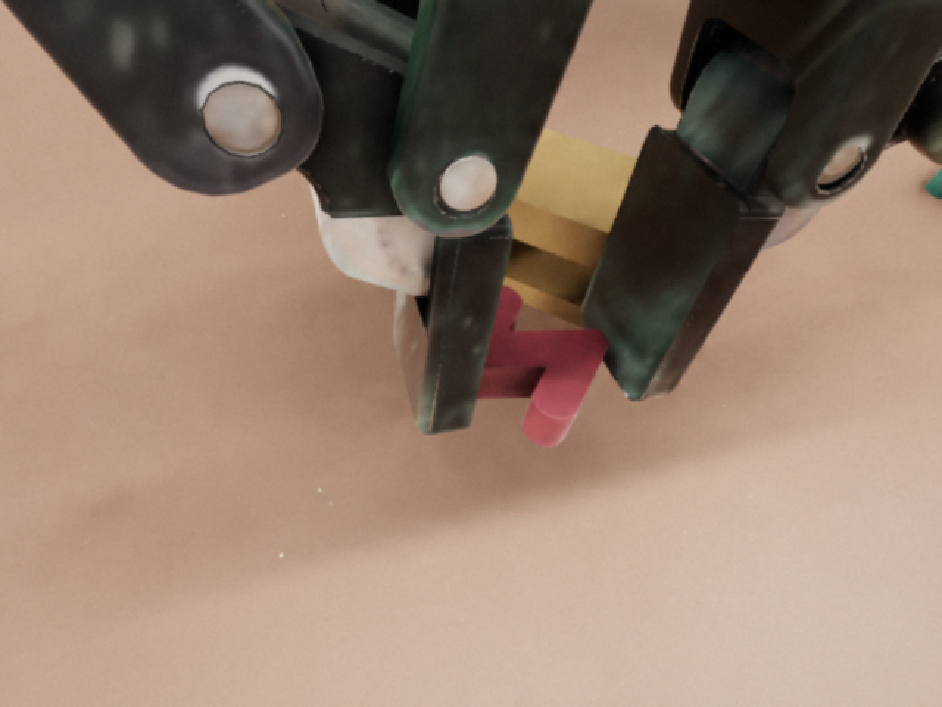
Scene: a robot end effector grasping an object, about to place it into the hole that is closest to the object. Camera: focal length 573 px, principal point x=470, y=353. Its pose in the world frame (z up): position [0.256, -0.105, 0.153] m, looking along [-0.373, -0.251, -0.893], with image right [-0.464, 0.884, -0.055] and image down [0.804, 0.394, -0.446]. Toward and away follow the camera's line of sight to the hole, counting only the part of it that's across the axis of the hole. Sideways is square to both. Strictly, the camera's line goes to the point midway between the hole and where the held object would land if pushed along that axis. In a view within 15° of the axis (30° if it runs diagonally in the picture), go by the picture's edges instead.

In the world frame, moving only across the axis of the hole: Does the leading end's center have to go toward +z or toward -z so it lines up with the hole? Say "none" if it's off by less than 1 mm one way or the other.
+z

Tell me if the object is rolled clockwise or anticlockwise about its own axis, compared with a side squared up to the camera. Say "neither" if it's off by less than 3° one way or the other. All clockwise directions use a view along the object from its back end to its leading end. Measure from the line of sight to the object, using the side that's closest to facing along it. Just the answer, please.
anticlockwise

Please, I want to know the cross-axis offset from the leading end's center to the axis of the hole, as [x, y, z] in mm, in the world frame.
[-0.8, -4.7, 2.0]

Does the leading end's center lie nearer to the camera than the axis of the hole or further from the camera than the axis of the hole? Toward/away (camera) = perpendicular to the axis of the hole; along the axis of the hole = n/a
further

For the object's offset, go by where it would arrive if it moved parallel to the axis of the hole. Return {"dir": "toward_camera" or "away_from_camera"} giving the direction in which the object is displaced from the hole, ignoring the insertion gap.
{"dir": "away_from_camera"}

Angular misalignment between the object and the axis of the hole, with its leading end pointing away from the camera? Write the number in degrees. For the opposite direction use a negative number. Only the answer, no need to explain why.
-2

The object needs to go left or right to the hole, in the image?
Left

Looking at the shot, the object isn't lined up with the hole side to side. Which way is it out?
Right

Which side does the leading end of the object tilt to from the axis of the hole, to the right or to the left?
left

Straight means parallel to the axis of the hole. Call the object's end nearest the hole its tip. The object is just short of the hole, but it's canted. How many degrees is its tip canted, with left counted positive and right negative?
+2°

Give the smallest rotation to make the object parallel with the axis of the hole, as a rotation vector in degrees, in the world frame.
[0, -3, -1]

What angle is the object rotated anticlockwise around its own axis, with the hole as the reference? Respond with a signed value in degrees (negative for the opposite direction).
-4

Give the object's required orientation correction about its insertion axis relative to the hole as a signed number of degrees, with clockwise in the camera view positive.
-4°
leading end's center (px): x=545, y=321
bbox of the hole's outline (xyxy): [486, 230, 613, 314]
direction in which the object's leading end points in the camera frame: [0.44, -0.64, 0.64]
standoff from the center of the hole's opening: 11.0 mm
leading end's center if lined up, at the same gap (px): x=524, y=302
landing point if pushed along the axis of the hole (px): x=566, y=290
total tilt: 3°
